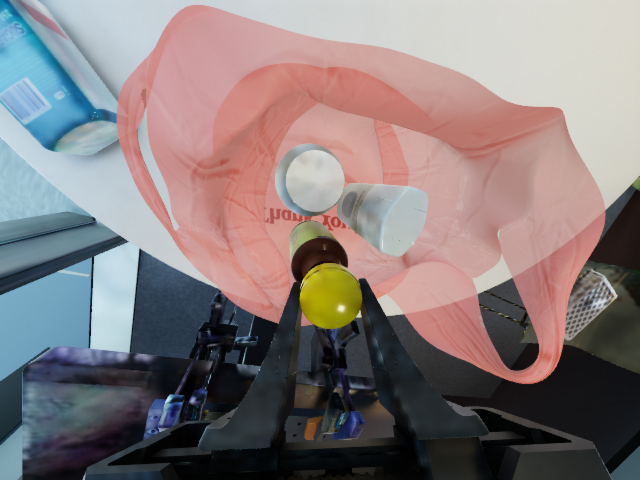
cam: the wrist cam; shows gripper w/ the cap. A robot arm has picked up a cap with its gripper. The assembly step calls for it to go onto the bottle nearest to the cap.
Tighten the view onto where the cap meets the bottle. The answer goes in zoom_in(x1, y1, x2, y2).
zoom_in(260, 230, 370, 340)
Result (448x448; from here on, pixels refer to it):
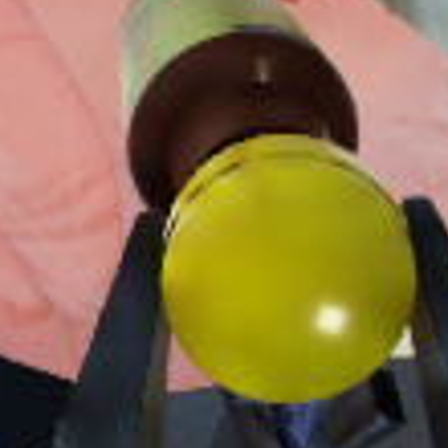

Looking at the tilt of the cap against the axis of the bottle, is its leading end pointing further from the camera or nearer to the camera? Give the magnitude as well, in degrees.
further, 10°

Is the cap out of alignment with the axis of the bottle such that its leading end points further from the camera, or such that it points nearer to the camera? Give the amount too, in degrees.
further, 10°

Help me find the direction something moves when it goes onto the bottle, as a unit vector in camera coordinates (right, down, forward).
[-0.16, -0.29, 0.94]

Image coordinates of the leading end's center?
(284, 248)

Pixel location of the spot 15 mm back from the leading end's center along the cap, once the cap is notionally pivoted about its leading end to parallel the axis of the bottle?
(304, 301)

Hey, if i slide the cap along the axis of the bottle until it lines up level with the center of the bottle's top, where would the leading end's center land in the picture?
(272, 217)

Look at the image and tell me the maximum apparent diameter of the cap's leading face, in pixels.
236 px

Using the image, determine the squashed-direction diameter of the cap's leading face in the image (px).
222 px

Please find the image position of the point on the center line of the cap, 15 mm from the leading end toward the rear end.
(289, 290)

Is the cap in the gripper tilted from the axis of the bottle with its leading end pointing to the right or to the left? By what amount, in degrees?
right, 6°

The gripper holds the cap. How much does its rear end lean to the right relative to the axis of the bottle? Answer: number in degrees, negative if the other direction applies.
-6

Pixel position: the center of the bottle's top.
(269, 205)

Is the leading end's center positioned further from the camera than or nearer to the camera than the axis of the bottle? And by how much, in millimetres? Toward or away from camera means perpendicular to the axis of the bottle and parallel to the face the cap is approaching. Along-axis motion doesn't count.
further, 2 mm

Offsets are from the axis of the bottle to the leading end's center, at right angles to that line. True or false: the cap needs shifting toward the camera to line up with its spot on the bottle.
True

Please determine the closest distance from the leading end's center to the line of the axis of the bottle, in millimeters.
3 mm
